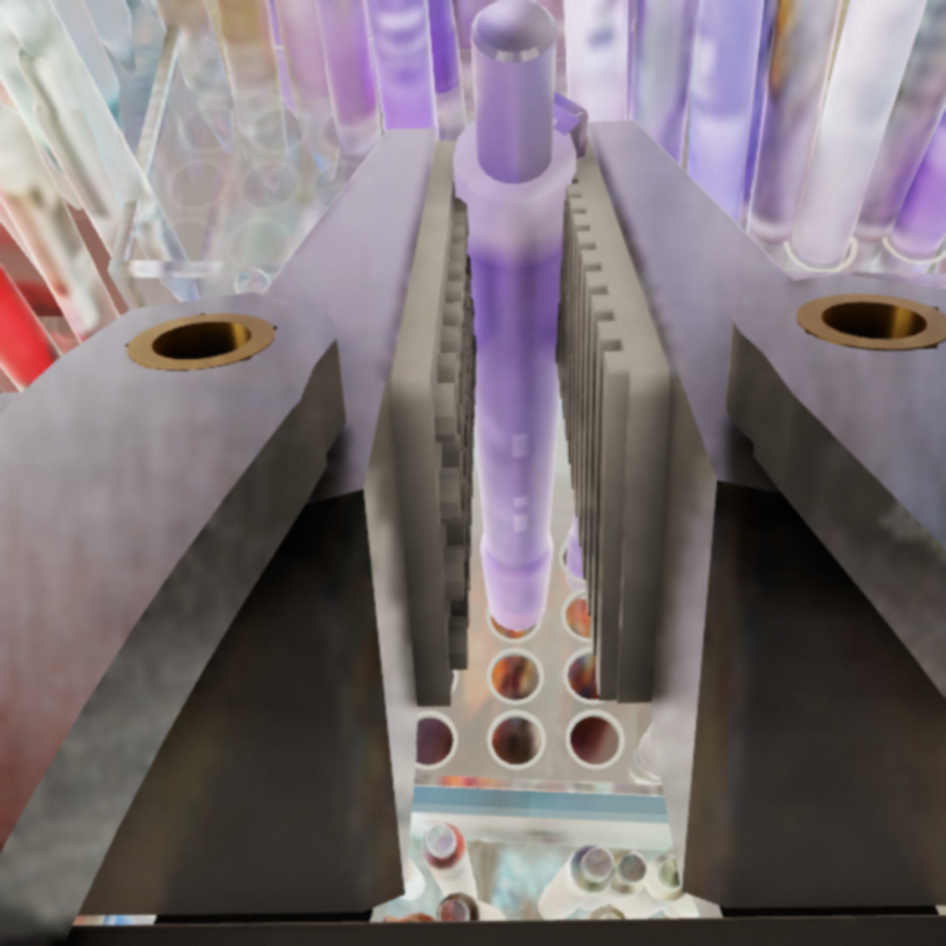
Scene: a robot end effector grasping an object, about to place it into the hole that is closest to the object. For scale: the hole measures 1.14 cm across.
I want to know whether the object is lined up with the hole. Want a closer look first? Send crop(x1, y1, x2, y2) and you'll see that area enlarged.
crop(380, 510, 640, 770)
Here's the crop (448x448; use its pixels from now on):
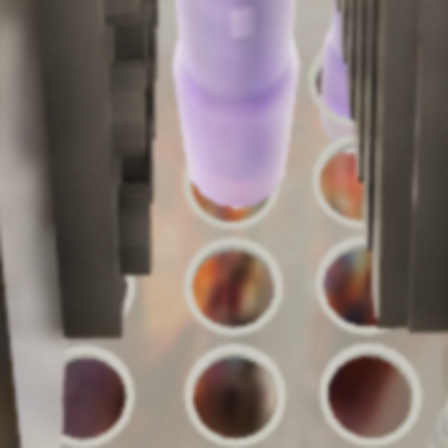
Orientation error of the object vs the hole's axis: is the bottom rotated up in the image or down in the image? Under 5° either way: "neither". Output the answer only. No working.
neither
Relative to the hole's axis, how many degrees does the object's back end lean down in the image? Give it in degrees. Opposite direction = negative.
0.0
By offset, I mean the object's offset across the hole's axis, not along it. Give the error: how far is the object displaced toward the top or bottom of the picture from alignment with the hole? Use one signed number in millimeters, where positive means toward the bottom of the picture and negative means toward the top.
+4.0 mm
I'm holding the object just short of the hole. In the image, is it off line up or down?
down
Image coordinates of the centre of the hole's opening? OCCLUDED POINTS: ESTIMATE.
(233, 285)
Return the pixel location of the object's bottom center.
(236, 203)
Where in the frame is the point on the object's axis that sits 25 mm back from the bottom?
(236, 131)
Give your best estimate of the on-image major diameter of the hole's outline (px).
83
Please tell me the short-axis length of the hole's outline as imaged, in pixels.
81
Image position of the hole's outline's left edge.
(191, 286)
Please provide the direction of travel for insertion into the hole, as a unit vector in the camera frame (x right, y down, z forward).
[0.04, 0.42, 0.91]
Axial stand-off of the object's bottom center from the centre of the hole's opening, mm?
Can't tell exactly from nearly end-on: probably 41 to 68 mm. A side view would settle it.
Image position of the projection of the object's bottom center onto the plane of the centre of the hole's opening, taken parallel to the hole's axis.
(236, 314)
